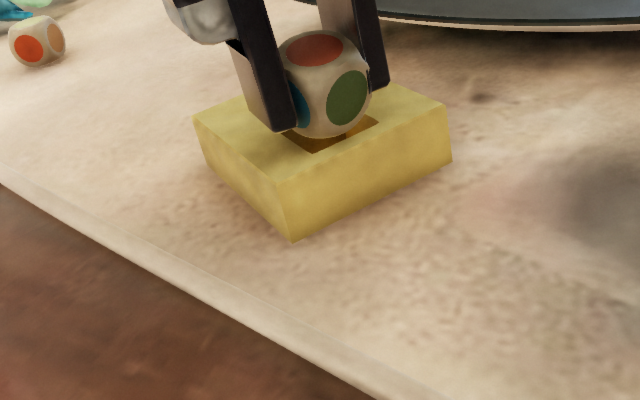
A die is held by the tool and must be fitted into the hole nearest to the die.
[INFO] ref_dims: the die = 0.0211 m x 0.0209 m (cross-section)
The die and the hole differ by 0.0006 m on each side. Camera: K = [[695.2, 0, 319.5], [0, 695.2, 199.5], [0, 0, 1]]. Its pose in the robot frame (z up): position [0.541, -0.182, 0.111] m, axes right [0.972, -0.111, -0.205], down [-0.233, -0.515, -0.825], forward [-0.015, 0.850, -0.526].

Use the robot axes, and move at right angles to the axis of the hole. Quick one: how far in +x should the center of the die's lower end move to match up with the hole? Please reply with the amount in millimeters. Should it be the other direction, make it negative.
-0.2

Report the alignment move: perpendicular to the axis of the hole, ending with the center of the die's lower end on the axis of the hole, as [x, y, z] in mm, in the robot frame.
[-0.2, 0.0, 0.0]

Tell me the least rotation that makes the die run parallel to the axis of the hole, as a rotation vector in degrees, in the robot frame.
[-12, -3, 0]

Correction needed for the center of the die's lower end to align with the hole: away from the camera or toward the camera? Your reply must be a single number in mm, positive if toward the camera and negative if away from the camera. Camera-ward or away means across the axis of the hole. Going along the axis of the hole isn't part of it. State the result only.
0.0

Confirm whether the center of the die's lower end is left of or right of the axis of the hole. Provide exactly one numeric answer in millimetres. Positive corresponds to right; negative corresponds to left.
0.2

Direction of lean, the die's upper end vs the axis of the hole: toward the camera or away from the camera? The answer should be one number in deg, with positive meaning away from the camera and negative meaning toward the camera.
-12

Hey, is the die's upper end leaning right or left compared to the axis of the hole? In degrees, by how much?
4° right

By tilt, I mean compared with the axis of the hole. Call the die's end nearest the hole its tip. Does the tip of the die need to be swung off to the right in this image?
Yes.

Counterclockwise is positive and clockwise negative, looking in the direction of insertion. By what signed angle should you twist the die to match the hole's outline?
-11°

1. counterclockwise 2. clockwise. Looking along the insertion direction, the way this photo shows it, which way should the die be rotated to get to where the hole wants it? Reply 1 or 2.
2

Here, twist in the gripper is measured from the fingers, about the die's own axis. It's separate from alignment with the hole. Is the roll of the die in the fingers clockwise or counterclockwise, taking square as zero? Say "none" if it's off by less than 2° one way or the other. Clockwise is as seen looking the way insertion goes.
counterclockwise
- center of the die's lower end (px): (324, 116)
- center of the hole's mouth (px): (326, 126)
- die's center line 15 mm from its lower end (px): (318, 70)
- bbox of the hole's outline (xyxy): [274, 100, 381, 154]
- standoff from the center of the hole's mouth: 3.1 mm
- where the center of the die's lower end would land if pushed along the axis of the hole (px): (327, 125)
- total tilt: 12°
